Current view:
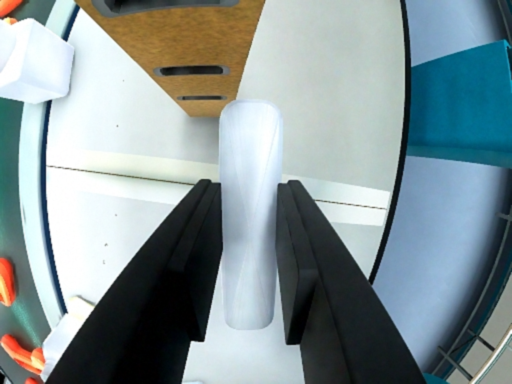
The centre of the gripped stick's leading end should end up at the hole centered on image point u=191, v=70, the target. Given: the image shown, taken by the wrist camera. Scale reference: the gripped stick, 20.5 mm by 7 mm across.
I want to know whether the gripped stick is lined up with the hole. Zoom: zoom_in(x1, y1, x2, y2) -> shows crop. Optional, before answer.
zoom_in(110, 40, 400, 330)
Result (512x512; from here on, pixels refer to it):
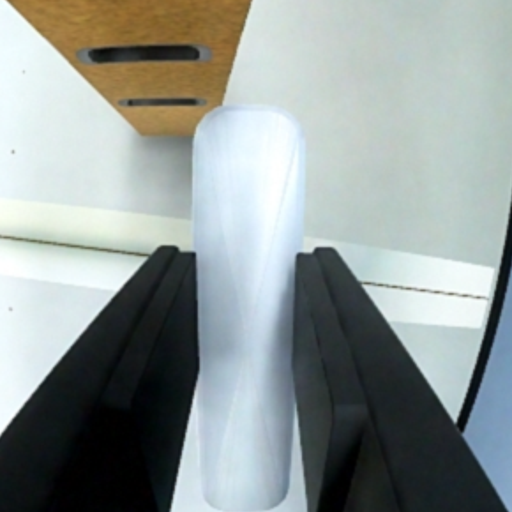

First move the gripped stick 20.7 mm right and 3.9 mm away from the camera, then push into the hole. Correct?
Not yet. That move goes the wrong way. Twist the gripped stick 4° clockwise, as seen from its back end. Move the gripped stick 20.7 mm left and 3.9 mm away from the camera. Then slide it straight in.

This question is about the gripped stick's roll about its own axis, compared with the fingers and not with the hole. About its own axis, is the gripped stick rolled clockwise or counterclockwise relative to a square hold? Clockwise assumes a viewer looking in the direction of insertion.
Clockwise

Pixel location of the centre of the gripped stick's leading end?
(250, 105)

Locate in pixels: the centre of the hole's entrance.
(143, 53)

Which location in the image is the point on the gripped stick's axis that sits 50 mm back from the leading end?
(246, 366)

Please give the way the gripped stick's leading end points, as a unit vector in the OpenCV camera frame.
[0.02, -0.99, -0.16]

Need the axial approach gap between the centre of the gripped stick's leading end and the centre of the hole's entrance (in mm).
11.3 mm

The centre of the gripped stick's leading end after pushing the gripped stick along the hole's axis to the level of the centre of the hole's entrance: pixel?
(251, 49)
